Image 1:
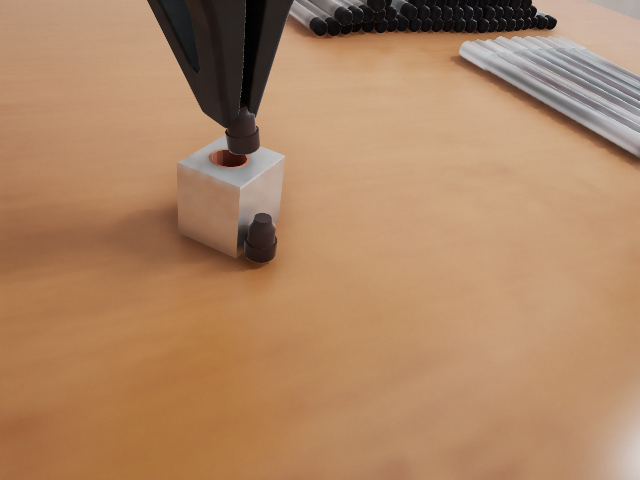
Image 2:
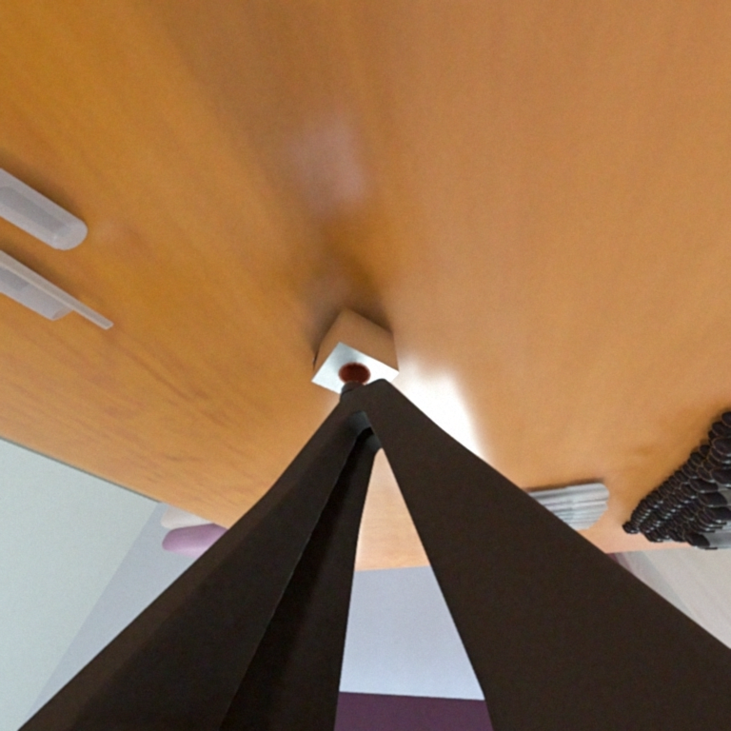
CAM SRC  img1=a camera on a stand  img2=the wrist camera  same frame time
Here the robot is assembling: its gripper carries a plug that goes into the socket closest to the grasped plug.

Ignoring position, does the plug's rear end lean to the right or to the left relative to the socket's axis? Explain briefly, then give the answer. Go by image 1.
Leading end at (244, 149)
10 mm back along its center line: (239, 115)
If it were straight, that would be at (246, 115)
The difference has a component of 6.5 px to the left
At about 3.82 px/mm, that's 6.5 / 3.82 = 1.7 mm
Its rear end leans asin(1.7 / 10) = 10° that way, so its leading end points to the right
So: left

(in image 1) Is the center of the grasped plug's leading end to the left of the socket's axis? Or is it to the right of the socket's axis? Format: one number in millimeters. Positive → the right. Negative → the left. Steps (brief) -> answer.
Leading end at (244, 149), socket at (229, 158)
Gap along the axis ≈ 3.3 mm
Pushed straight in, it lands at (243, 159)
Its miss has a component of 14.6 px to the right
Scale that way ≈ 3.63 px/mm
Offset = 14.6 / 3.63 = 4.0 mm
So: 4.0
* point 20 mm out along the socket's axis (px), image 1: (232, 89)
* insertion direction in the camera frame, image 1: [-0.13, 0.80, 0.59]
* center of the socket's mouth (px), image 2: (354, 374)
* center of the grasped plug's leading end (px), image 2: (353, 390)
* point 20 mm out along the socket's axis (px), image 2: (352, 423)
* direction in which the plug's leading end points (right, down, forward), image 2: [0.00, -0.51, 0.86]
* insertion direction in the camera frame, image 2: [0.00, -0.65, 0.76]
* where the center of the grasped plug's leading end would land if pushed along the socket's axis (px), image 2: (354, 383)
